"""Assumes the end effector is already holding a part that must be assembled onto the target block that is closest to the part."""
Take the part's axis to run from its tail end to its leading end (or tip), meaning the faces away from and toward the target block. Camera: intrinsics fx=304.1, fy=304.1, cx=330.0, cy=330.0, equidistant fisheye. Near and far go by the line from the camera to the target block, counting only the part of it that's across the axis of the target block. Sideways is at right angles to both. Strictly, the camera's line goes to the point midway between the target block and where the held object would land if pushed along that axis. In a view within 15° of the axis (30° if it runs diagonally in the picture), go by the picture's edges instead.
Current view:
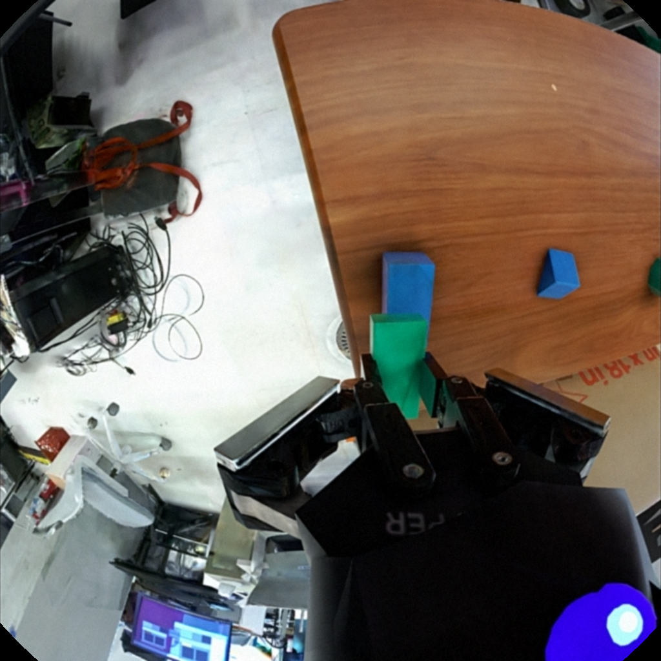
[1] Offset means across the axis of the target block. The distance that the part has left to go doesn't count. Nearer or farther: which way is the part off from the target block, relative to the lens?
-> Farther
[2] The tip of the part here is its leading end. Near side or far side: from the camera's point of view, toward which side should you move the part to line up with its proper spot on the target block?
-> Near side
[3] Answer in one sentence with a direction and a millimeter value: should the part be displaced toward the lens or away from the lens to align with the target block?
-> It should be displaced 14.6 mm toward the lens.
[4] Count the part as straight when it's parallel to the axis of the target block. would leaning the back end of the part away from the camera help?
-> yes
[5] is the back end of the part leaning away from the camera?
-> no
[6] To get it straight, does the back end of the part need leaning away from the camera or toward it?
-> Away from the camera
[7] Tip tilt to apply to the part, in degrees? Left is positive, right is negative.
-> -5°
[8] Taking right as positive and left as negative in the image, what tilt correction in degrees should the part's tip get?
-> 5°
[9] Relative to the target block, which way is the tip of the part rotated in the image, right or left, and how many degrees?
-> Left, 5 degrees
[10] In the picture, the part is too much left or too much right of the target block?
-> Too much left
